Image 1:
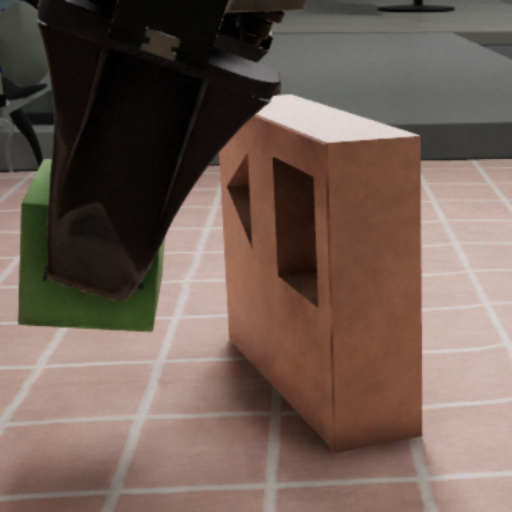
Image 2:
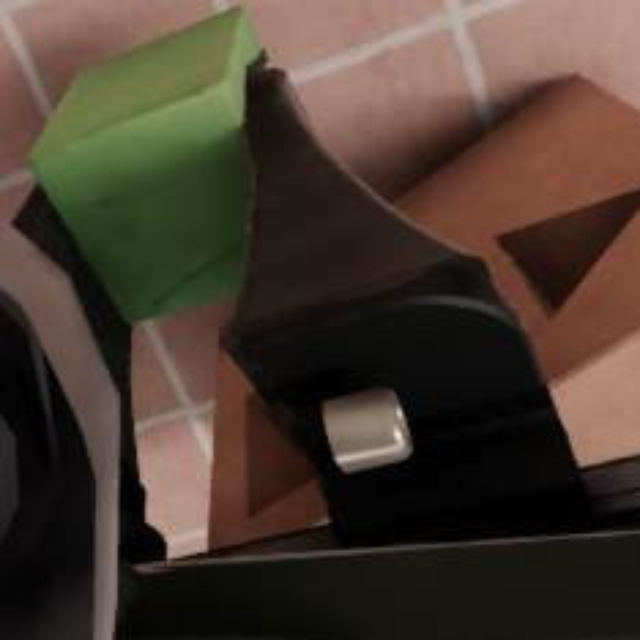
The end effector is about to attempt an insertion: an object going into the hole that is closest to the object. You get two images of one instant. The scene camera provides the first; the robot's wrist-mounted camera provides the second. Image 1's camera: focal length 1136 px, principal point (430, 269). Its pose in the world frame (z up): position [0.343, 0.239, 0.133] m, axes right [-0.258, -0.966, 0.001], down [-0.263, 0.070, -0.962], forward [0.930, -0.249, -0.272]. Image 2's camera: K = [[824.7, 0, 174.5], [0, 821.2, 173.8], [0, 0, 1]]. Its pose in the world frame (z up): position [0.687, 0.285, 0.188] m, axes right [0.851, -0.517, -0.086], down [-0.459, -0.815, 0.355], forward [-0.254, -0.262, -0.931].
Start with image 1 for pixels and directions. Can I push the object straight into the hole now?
No. Swing the object's back end 12 deg down in the image and 13 deg towards the camera, pivoting on its leading end. Turn it 11 deg counterclockwise, as seen from its back end. Shift the object 1.3 mm up in the image and 8.0 mm towards the camera. Then push it straight in.

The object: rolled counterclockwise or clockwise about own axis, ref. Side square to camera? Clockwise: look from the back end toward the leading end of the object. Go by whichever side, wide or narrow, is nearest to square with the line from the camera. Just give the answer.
Clockwise
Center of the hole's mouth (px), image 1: (294, 229)
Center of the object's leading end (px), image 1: (162, 248)
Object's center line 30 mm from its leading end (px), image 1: (47, 238)
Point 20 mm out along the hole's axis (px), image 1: (224, 237)
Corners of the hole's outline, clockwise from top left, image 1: (272, 156), (314, 176), (318, 308), (277, 276)
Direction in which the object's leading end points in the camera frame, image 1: [0.98, 0.09, 0.20]
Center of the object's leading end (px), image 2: (226, 241)
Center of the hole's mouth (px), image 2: (319, 404)
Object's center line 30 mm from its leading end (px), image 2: (150, 102)
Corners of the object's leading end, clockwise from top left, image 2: (159, 215), (318, 163), (315, 276), (123, 328)
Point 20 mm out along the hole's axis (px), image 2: (250, 332)
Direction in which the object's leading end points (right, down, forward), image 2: [0.44, 0.80, 0.41]
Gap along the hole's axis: 35.6 mm
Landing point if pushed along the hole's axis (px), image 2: (349, 373)
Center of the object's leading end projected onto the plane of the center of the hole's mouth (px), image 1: (286, 235)
